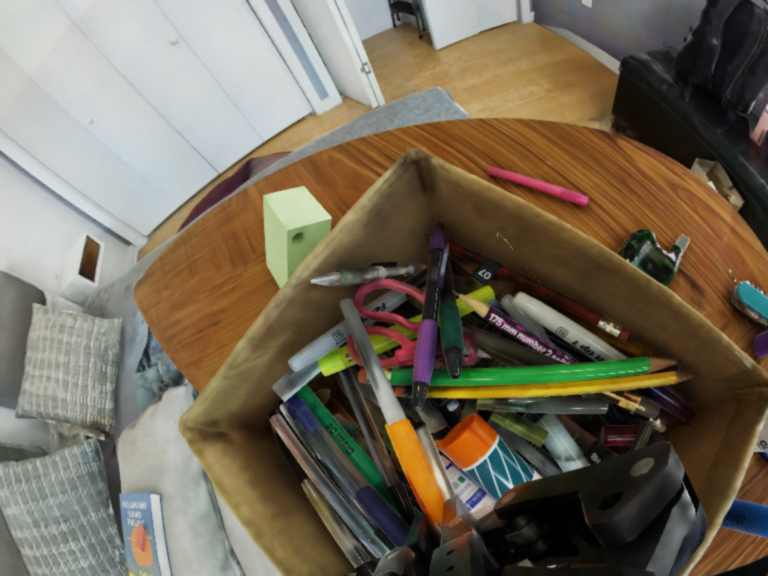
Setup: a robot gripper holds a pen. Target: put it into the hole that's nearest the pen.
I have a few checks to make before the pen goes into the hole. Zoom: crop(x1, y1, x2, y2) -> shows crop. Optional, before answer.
crop(230, 210, 380, 360)
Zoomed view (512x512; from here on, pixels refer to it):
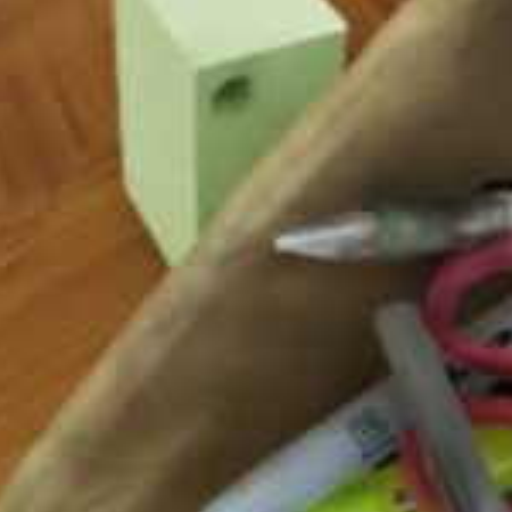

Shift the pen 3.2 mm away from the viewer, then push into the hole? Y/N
No. Tilt the pen's rear end 12° to the right and 5° away from the viewer, pivoting on its leading end. Then make that move, and push it straight in.

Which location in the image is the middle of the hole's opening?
(234, 96)

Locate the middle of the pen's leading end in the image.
(395, 315)

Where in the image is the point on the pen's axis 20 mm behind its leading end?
(435, 411)

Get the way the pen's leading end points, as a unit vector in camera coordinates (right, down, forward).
[-0.37, -0.74, 0.56]

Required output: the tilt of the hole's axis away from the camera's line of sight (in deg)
46°

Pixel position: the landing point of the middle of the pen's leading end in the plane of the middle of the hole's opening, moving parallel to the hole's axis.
(228, 86)
